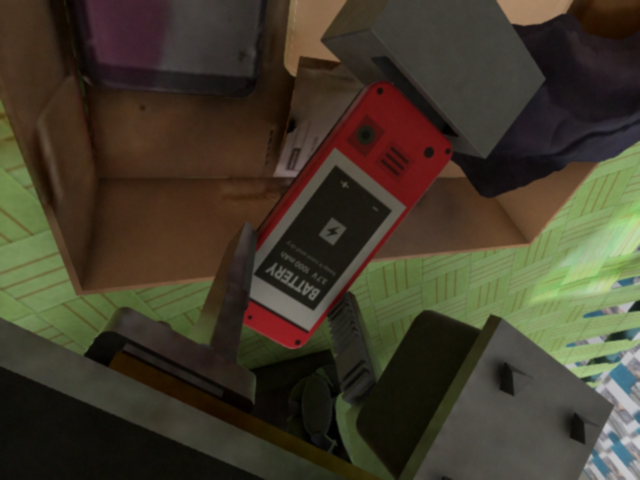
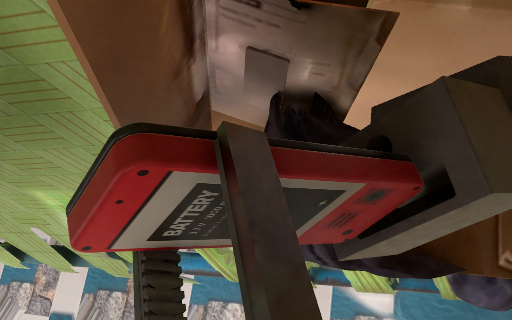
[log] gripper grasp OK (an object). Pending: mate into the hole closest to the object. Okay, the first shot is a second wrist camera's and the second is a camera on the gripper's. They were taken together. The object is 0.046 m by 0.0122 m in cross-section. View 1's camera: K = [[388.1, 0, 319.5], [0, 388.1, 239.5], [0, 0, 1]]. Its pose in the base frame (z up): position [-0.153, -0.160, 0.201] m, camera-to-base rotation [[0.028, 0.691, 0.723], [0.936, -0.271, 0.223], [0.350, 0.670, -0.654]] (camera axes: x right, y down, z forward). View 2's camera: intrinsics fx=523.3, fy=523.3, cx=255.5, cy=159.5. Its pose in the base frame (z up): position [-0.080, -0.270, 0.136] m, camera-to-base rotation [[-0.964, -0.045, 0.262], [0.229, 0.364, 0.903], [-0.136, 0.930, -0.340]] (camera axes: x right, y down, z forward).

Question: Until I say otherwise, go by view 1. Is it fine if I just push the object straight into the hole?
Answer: No. Roll the object 8.2° clockwise, as seen from its back end. Shift the object 3 mm left and 5 mm closer to the camera. Then slide it straight in.
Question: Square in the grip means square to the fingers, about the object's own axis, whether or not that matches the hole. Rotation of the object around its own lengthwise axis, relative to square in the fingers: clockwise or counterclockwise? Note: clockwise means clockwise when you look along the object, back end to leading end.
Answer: Clockwise
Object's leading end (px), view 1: (416, 112)
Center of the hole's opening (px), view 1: (416, 99)
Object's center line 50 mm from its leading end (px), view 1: (340, 211)
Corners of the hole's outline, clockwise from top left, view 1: (369, 57), (386, 55), (459, 137), (439, 133)
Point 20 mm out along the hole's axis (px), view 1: (385, 141)
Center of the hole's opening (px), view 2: (397, 203)
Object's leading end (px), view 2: (380, 201)
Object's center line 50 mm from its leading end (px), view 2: (279, 198)
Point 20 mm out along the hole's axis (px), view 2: (362, 204)
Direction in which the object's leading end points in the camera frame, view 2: [0.79, 0.07, 0.61]
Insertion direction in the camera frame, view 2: [0.79, 0.04, 0.61]
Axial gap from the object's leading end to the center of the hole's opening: 3 mm
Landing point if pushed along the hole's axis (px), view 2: (384, 201)
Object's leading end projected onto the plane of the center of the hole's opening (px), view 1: (420, 107)
